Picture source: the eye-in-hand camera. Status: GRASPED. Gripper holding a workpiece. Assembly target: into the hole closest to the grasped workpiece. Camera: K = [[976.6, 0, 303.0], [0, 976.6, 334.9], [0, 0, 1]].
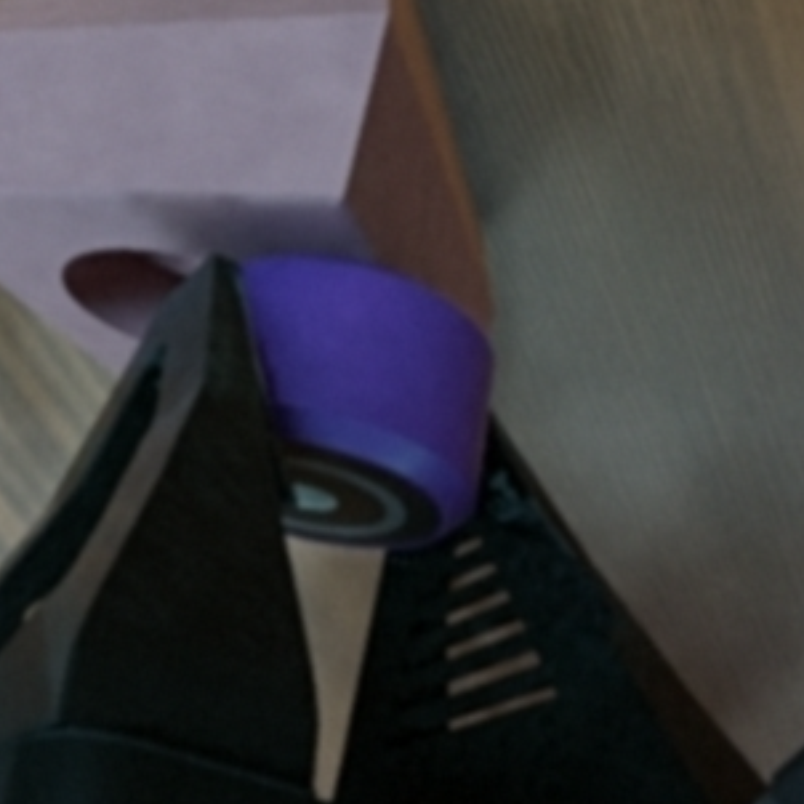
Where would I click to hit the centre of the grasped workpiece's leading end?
(343, 330)

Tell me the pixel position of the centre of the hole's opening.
(199, 317)

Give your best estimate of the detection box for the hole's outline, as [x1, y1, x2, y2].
[61, 248, 337, 372]

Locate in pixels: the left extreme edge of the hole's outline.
(61, 281)

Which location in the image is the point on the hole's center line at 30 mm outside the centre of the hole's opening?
(150, 487)

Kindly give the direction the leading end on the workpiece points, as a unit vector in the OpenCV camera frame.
[0.21, -0.86, 0.47]

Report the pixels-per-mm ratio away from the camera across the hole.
2.1

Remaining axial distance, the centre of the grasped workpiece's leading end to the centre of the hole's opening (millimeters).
3.2 mm

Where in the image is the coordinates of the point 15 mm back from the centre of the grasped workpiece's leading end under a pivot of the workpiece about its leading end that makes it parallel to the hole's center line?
(321, 423)

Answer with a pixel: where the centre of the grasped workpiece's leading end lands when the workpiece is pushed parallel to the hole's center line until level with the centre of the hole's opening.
(347, 310)

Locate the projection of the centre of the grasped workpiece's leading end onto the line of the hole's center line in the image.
(194, 334)

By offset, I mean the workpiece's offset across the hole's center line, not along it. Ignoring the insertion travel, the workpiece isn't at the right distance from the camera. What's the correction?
Move it farther from the camera.

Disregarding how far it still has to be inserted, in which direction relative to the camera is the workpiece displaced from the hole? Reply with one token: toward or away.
toward

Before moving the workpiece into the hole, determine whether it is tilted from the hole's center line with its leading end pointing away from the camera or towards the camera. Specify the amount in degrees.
7 deg away

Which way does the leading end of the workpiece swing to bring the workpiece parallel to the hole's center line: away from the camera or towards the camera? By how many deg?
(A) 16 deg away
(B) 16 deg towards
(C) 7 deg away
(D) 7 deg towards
D

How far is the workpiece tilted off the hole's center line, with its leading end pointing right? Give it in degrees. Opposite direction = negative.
0
